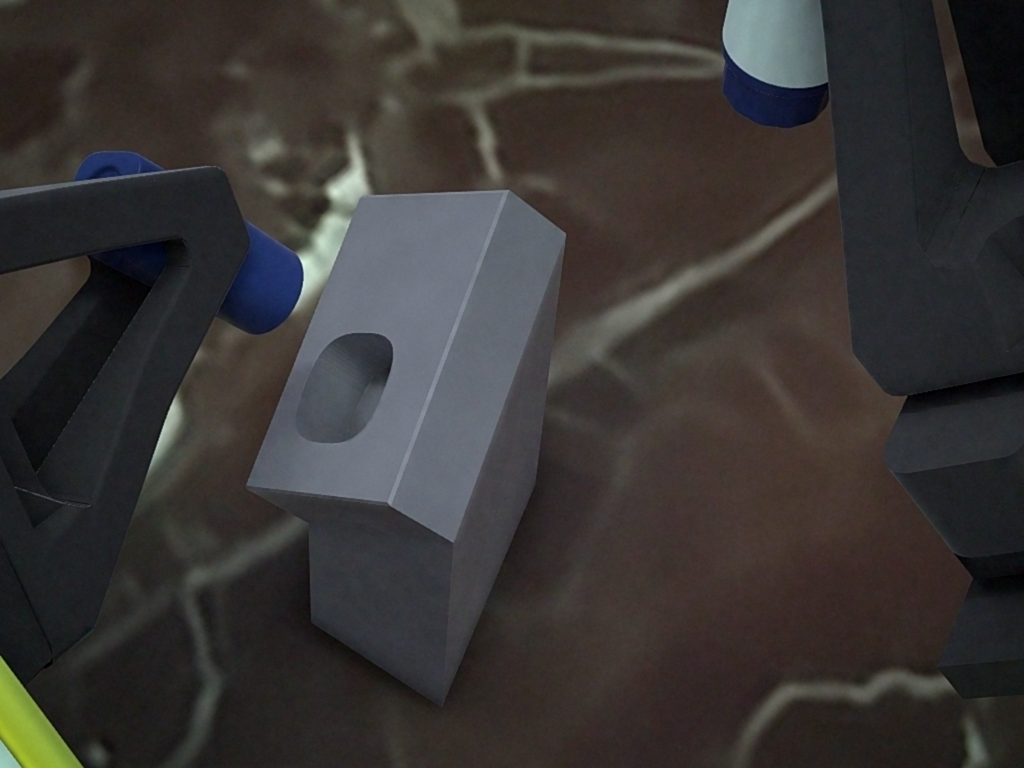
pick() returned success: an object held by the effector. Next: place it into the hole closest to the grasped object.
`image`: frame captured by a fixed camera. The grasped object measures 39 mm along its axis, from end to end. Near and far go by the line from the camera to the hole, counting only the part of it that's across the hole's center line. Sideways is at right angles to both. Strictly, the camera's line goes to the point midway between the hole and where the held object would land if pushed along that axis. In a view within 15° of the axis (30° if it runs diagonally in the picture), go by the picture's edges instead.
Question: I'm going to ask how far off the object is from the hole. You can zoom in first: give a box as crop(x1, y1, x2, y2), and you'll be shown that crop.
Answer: crop(140, 200, 440, 500)
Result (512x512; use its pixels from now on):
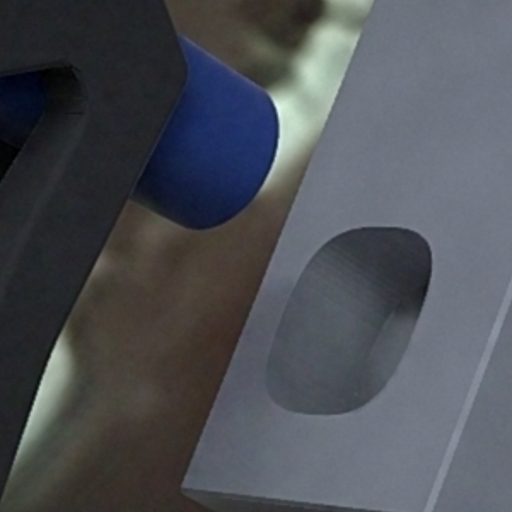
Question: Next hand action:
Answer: Swing the object's tail end 3 degrees toward the top of the picture and 6 degrees away from the viewer, pivoting on its leading end. Move the object 7.0 mm toward the bottom of the picture. Then push it straight in.
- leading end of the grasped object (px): (221, 156)
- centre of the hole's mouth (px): (347, 319)
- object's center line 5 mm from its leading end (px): (186, 137)
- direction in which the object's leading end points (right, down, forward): [0.60, 0.34, 0.73]
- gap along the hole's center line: 24.9 mm
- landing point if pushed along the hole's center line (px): (391, 266)
